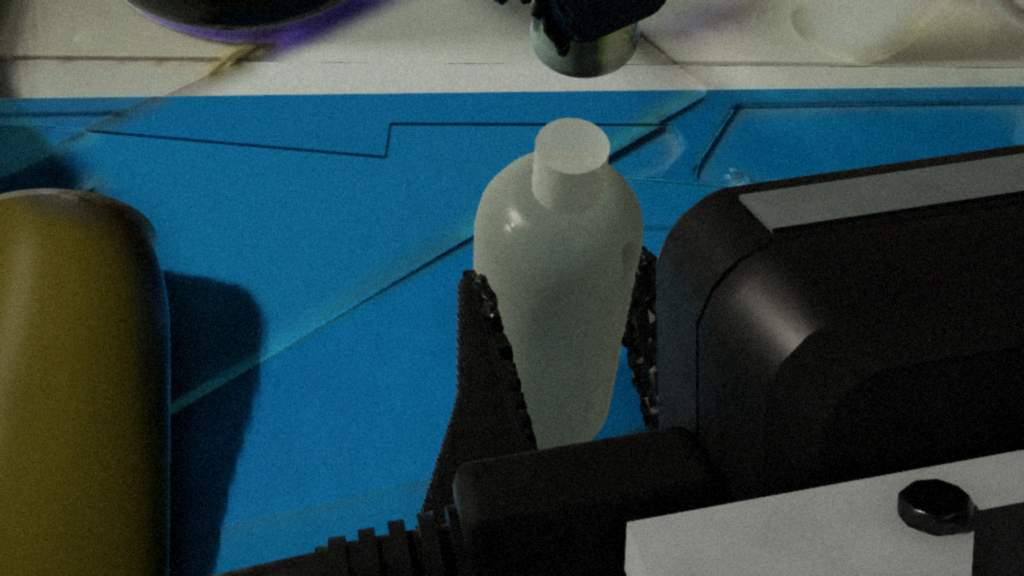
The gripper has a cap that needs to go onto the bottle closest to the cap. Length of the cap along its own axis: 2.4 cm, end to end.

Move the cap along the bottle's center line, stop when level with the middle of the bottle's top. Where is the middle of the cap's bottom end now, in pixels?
(575, 115)

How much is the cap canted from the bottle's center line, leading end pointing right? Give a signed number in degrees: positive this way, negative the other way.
3

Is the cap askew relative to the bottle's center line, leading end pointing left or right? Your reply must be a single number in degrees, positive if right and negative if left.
3

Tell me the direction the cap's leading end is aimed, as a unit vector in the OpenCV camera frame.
[0.03, 0.54, 0.84]

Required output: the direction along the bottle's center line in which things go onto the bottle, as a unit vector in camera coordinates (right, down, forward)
[-0.03, 0.57, 0.82]

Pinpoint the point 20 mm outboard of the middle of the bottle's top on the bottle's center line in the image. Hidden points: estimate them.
(584, 41)

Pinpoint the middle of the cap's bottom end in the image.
(584, 38)

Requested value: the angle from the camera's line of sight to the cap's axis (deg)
45°

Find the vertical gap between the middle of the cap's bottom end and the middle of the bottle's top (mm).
15 mm

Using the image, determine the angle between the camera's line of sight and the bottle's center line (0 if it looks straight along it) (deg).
42°

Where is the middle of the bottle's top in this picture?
(572, 145)

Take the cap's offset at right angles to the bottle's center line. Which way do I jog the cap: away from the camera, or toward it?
toward

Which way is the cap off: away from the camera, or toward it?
away

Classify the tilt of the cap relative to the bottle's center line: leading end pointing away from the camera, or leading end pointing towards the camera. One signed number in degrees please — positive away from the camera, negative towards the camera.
3
